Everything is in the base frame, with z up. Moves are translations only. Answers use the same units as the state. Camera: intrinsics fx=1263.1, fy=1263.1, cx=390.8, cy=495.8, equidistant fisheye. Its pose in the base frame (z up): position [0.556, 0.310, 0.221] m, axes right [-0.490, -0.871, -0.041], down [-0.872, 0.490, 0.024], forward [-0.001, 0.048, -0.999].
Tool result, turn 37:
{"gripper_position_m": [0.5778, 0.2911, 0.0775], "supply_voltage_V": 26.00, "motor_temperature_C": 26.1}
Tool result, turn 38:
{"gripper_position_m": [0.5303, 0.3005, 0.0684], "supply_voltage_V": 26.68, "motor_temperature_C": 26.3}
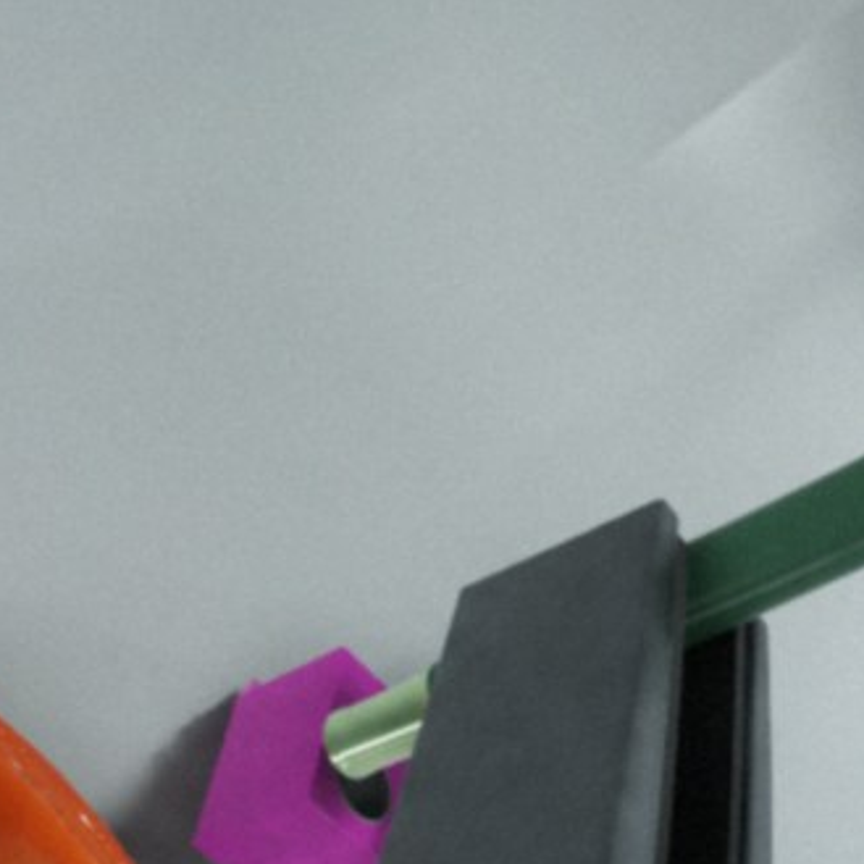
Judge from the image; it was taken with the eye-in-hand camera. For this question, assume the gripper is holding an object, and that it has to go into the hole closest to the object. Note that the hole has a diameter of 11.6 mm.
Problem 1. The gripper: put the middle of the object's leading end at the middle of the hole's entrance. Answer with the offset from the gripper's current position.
[-0.0074, 0.0018, -0.0087]
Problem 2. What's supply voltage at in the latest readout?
26.68 V
